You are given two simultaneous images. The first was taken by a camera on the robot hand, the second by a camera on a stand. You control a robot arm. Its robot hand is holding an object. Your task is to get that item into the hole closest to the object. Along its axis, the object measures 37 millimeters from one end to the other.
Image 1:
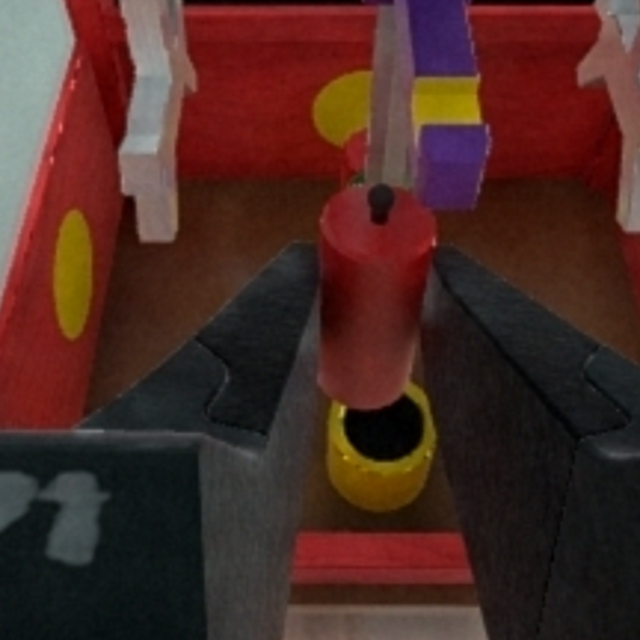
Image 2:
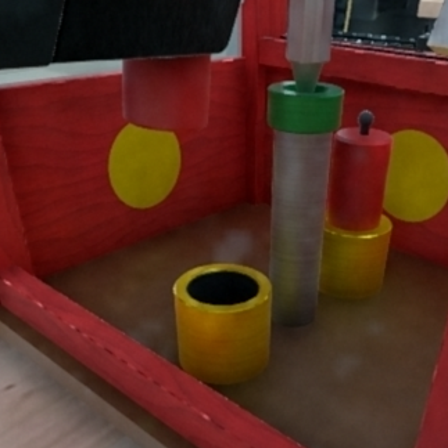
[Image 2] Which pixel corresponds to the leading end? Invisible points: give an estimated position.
[166, 123]

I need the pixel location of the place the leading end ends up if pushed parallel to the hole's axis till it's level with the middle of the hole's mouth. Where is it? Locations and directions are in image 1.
[354, 459]

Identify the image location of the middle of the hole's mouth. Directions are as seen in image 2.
[223, 285]

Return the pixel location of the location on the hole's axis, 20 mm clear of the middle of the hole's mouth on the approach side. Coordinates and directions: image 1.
[390, 367]

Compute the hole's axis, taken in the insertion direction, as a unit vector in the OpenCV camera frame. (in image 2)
[-0.03, 0.83, 0.56]

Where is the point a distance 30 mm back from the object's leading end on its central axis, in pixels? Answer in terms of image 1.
[377, 229]

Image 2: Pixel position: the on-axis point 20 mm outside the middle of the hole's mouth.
[221, 191]

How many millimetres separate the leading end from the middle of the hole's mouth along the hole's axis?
32.3 mm

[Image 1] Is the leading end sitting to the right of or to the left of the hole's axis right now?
left

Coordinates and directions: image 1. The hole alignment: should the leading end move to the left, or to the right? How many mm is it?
right, 4.3 mm

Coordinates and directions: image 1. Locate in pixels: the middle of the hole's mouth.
[383, 421]

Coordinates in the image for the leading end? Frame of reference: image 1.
[361, 370]

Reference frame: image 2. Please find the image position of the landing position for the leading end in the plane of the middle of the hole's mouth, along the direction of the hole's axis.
[178, 289]

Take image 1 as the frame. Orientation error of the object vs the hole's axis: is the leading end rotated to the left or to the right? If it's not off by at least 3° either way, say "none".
none

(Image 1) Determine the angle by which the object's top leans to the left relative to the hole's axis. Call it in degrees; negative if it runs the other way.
-1

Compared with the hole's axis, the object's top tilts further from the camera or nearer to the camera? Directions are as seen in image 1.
further

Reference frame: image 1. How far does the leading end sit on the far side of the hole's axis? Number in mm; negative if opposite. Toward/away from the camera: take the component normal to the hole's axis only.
-8.0

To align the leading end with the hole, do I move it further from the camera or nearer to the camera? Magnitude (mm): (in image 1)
further, 8.0 mm
